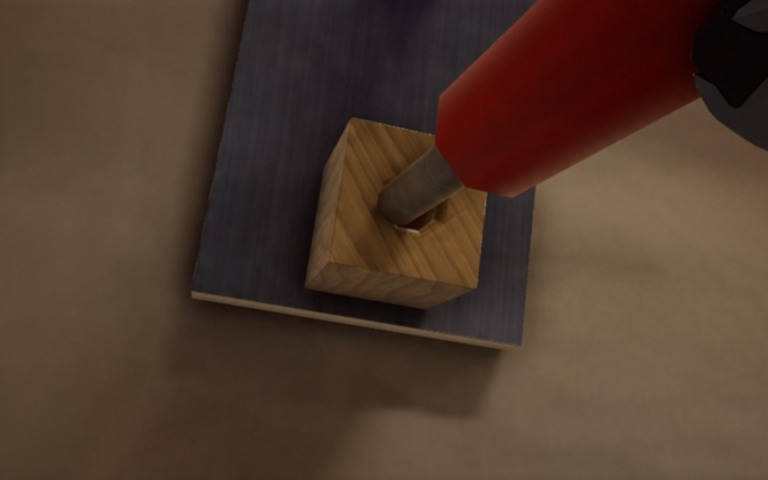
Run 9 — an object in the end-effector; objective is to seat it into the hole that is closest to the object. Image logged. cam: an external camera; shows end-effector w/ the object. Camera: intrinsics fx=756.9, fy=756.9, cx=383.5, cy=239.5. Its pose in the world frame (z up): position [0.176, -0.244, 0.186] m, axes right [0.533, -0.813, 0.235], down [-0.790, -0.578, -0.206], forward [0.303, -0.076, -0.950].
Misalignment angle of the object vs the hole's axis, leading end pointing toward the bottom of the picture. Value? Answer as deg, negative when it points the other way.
0
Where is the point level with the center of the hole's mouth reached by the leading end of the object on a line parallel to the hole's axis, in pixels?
x=395, y=205
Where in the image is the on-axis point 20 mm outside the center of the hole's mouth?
x=445, y=173
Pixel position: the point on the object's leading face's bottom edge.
x=397, y=225
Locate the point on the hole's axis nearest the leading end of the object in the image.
x=415, y=201
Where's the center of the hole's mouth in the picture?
x=413, y=202
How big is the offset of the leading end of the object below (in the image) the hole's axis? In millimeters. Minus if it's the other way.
1.0
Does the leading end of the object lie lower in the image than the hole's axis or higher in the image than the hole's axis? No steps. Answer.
lower
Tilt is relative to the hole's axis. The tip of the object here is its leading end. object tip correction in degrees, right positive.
6
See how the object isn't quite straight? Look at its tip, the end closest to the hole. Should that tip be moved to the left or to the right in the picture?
Right
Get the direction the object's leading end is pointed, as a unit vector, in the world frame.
[-0.06, 0.08, -1.00]
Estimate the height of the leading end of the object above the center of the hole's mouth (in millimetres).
1.0
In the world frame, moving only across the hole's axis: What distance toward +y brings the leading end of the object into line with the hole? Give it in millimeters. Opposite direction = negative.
-2.6
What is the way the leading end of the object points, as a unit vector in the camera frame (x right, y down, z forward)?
[-0.33, 0.21, 0.92]
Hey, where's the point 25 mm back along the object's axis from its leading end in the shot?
x=448, y=166
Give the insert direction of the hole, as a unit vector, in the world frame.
[0.00, 0.00, -1.00]
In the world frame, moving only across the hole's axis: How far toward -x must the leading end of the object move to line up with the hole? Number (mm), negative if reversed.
-2.8
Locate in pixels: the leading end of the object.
x=397, y=204
